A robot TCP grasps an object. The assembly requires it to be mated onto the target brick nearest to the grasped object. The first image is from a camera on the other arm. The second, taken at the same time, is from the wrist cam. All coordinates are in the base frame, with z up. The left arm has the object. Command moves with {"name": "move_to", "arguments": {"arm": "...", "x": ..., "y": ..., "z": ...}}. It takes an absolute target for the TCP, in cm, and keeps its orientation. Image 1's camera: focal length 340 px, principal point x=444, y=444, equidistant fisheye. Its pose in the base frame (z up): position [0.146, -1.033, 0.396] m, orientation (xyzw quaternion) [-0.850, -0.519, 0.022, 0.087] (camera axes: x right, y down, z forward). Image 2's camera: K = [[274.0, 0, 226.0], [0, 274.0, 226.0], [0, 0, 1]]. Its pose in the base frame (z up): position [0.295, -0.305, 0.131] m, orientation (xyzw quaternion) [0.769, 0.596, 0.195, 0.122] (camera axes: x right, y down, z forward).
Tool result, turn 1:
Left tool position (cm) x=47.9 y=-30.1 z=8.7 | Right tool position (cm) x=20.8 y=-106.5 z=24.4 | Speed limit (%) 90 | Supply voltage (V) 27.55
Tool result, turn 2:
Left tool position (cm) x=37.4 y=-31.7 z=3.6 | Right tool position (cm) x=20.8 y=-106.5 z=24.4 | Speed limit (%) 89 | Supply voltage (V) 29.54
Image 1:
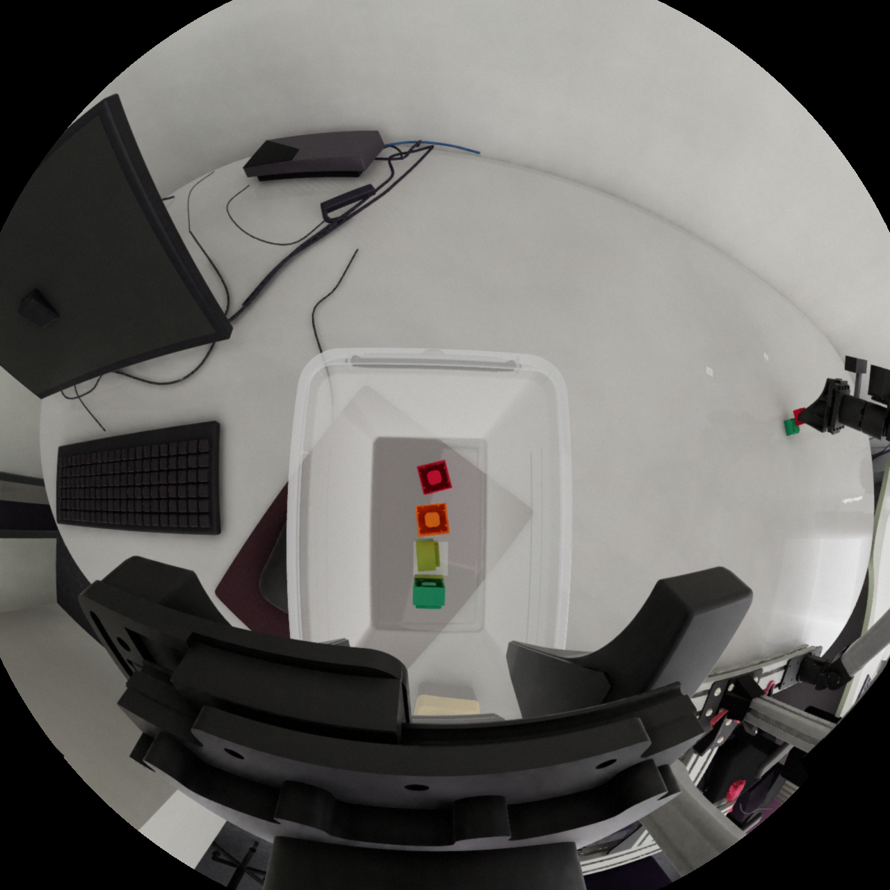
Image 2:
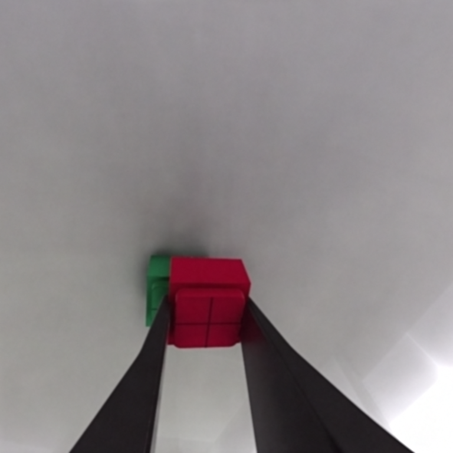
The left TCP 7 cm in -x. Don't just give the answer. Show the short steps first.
Now at x=37.4 y=-31.7 z=3.6
Move by x=-7.0 y=0.0 z=0.0
x: 37.4 - 7.0 = 30.4
y: -31.7 + 0.0 = -31.7
z: 3.6 + 0.0 = 3.6
Answer: {"name": "move_to", "arguments": {"arm": "left", "x": 30.4, "y": -31.7, "z": 3.6}}
